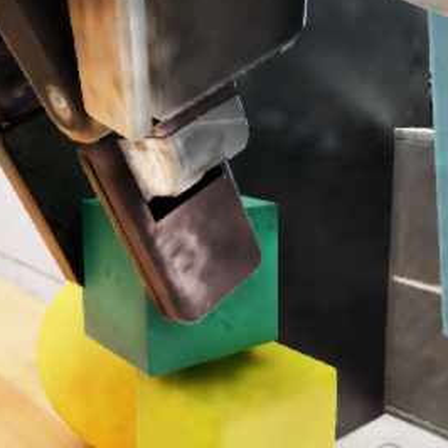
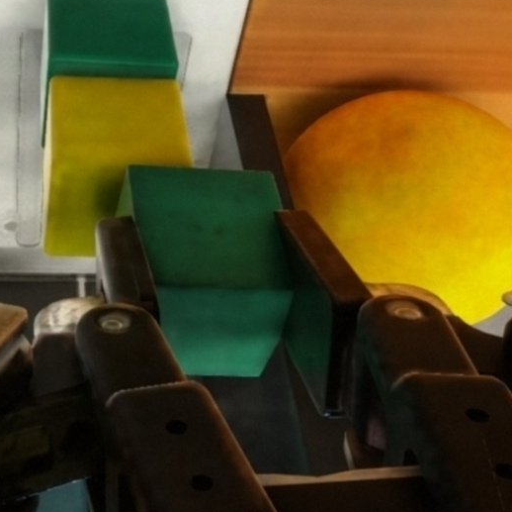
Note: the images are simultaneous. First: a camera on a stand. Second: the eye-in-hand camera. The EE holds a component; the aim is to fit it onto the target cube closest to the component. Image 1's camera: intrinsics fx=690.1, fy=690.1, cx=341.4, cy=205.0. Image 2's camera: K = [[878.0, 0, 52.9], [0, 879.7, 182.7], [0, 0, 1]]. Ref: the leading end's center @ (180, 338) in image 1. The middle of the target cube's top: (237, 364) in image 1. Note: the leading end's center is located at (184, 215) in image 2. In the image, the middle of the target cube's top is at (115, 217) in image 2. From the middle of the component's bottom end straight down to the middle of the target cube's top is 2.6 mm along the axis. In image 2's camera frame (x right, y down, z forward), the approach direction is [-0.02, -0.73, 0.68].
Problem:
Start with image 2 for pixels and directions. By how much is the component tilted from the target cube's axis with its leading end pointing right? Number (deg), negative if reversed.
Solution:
-1
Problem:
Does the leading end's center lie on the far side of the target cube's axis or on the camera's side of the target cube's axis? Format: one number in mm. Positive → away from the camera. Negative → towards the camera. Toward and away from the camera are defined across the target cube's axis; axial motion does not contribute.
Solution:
-1.1
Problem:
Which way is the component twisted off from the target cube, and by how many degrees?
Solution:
Clockwise, 3°
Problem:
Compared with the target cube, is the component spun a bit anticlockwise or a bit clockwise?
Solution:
clockwise
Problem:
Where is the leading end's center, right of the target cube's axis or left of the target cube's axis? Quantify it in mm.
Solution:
14.5 mm right
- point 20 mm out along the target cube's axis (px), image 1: (238, 268)
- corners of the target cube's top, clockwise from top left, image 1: (133, 362), (249, 328), (340, 366), (221, 413)
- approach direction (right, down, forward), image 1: [-0.03, 0.98, 0.18]
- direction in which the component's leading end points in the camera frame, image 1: [-0.02, 0.99, 0.17]
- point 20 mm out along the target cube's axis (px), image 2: (122, 294)
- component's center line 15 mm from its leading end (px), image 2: (195, 273)
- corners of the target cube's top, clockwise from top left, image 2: (51, 167), (194, 171), (172, 261), (44, 259)
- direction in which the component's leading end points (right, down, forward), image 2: [-0.04, -0.73, 0.68]
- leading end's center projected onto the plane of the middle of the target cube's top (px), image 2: (183, 206)
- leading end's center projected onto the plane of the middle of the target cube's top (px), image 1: (180, 350)
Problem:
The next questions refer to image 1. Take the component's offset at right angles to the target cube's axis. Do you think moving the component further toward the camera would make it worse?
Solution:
No
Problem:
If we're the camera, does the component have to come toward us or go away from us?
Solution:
toward us
